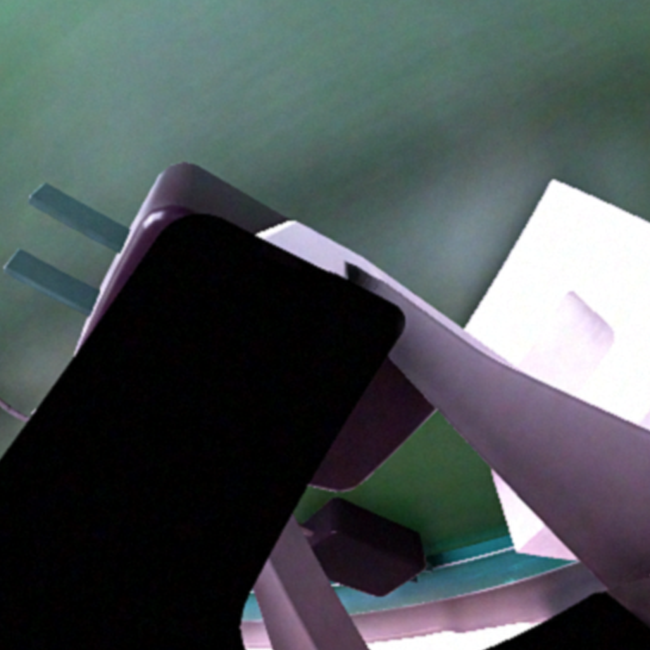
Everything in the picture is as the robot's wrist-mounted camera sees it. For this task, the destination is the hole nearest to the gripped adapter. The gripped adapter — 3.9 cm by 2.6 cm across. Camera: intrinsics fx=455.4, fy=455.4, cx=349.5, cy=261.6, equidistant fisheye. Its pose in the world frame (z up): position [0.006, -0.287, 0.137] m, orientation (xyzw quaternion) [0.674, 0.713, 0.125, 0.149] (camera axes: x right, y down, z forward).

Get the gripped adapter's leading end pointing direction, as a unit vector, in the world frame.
[0.55, 0.78, -0.30]

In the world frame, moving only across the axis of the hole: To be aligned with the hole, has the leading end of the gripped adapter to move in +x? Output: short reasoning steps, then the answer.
Move down in the image ≈ -17.6 mm, along [0.80, -0.34, 0.50]
Move away from the camera ≈ 2.2 mm, along [0.46, -0.19, -0.87]
x: -17.6 × 0.8 + 2.2 × 0.46 = -13.1 mm
Final answer: no

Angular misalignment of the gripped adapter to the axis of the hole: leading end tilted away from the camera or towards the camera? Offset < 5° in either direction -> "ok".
away

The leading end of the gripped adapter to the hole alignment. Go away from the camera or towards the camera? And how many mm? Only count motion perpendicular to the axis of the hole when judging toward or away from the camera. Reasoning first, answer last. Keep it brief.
Leading end at (390, 398), hole at (546, 375)
Gap along the axis ≈ 36.3 mm
Pushed straight in, it lands at (523, 445)
Its miss has a component of 5.1 px towards the camera
Scale that way ≈ 2.37 px/mm
Offset = 5.1 / 2.37 = 2.2 mm
Final answer: away, 2.2 mm

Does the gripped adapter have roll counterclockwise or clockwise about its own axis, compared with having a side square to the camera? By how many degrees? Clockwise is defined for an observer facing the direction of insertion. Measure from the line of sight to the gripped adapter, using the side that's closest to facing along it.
clockwise, 31°

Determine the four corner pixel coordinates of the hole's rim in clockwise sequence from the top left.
(569, 287), (619, 335), (515, 469), (489, 404)

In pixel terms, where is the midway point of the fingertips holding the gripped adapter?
(261, 349)

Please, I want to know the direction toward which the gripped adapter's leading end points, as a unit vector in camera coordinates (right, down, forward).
[0.76, 0.44, 0.47]

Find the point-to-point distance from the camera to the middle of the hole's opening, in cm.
11.6 cm

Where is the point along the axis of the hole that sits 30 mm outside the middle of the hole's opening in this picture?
(444, 331)
